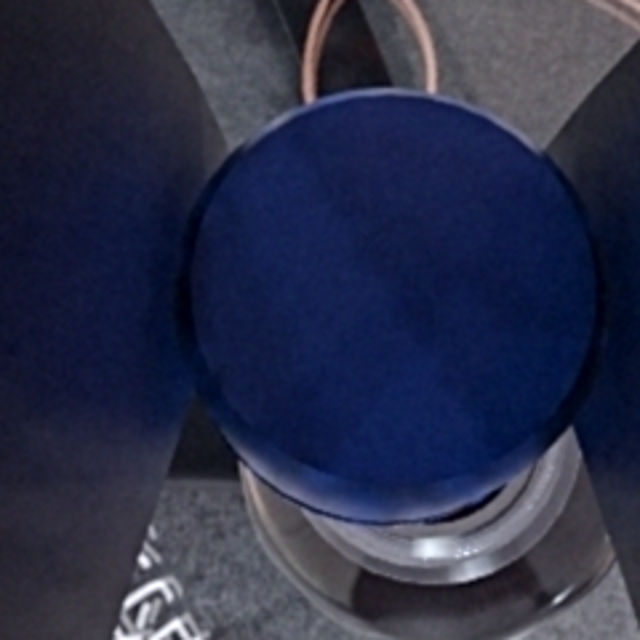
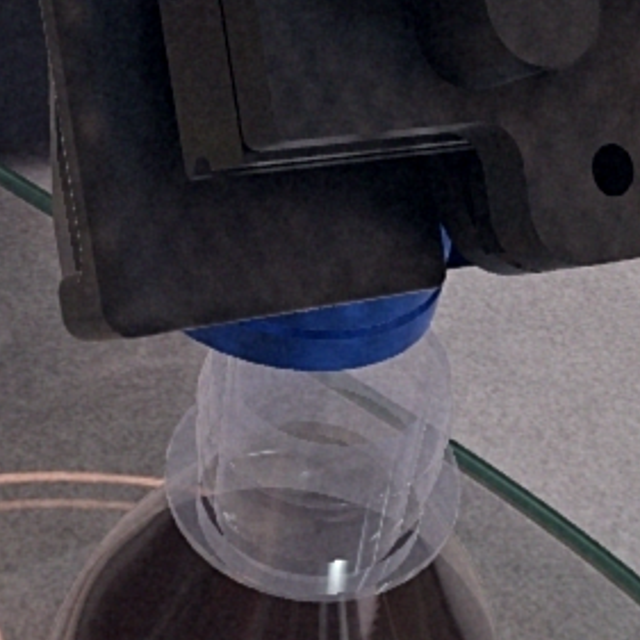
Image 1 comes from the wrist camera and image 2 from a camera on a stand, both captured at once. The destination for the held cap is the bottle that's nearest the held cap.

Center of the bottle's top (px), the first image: x=421, y=416
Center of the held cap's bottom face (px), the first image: x=379, y=338
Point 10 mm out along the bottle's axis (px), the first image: x=417, y=410
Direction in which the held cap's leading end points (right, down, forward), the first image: [0.01, 0.31, 0.95]
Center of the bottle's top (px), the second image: x=332, y=365
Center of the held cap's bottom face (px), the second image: x=286, y=272
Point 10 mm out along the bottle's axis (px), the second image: x=344, y=295
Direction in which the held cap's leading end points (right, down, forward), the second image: [-0.20, 0.77, 0.60]
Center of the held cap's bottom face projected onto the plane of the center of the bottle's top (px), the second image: x=278, y=334
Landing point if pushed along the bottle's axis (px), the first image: x=386, y=350
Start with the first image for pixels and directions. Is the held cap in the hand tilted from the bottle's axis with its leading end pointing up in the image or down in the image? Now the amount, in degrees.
Down, 4.6°
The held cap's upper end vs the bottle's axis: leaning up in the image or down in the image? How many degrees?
Up, 4.6°
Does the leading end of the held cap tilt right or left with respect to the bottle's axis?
Left
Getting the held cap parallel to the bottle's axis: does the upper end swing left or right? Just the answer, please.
Left
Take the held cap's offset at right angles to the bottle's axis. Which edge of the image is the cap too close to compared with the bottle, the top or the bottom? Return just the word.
top
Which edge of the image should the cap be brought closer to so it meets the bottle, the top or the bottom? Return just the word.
bottom
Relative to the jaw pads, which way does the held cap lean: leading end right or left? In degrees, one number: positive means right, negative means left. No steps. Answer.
-0.4
